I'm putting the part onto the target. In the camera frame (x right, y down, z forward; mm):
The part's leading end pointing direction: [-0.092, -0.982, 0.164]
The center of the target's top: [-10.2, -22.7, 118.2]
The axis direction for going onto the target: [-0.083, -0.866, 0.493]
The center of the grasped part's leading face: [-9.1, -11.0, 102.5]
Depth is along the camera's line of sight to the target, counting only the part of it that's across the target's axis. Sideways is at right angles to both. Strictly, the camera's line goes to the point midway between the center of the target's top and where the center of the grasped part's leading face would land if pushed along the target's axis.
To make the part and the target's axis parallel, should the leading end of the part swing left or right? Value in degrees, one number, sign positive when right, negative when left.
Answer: 2
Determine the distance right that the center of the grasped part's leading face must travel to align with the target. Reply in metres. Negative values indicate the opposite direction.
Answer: 0.001
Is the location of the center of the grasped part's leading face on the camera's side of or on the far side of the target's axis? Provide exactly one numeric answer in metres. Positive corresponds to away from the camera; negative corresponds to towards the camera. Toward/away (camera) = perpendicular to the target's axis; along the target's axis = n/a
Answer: -0.008
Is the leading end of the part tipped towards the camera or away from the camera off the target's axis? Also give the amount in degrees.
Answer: 20° towards
